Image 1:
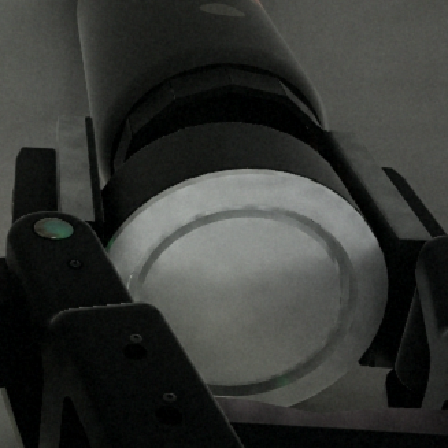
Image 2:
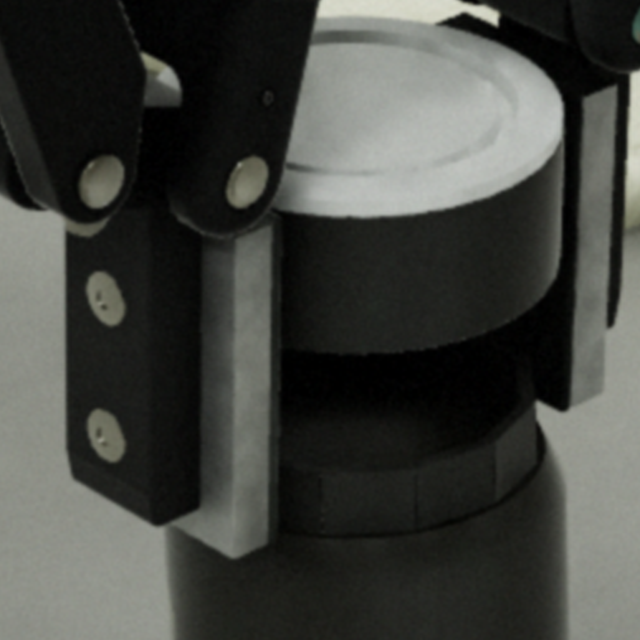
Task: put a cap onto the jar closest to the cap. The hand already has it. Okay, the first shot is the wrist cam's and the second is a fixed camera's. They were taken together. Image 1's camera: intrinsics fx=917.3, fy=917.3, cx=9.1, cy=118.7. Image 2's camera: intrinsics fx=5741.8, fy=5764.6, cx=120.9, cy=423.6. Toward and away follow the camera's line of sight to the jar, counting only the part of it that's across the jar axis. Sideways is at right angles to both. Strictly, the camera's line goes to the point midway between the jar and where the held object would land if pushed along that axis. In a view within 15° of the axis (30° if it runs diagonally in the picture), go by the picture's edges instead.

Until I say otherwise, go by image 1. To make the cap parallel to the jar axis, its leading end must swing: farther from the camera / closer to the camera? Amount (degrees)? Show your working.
If it were straight, the cap would be seen about 37° from end-on
It's seen about 33° from end-on
Its rear end leans 37 - 33 = 4° closer to the camera, so its leading end points farther from the camera
=> 4 deg closer

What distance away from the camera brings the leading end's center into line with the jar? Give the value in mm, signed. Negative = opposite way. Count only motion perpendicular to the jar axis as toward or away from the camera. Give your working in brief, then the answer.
Image 1: leading end at x=218, y=240, jar at x=223, y=180
Image 2: leading end at x=352, y=255, jar at x=359, y=389
Let g be the gap along the axis, d the offset away from image 1's camera, and s the offset to the right in image 1
s ≈ -4.0 mm
In image 1 it looks 8.6 mm out along the axis: 0.55 g + 0.83 d + 0.02 s = 8.6
In image 2 it looks 13.4 mm out along the axis: 0.89 g + 0.19 d - 0.42 s = 13.4
Solving: g = 12.7 mm, d = 2.0 mm
=> -2.0

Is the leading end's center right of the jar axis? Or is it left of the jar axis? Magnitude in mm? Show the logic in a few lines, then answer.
Leading end at x=218, y=240, jar at x=223, y=180
Gap along the axis ≈ 12.8 mm
Pushed straight on, it lands at x=203, y=197
Its miss has a component of 24.2 px left
Scale that way ≈ 6.03 px/mm
Offset = 24.2 / 6.03 = 4.0 mm
=> 4.0 mm left
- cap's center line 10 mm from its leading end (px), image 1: x=230, y=277
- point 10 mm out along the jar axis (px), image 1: x=236, y=213
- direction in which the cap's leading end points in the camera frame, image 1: [0.03, -0.41, 0.91]
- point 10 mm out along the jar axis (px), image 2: x=355, y=300
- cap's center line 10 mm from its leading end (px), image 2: x=353, y=165
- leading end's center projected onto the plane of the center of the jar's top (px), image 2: x=356, y=369
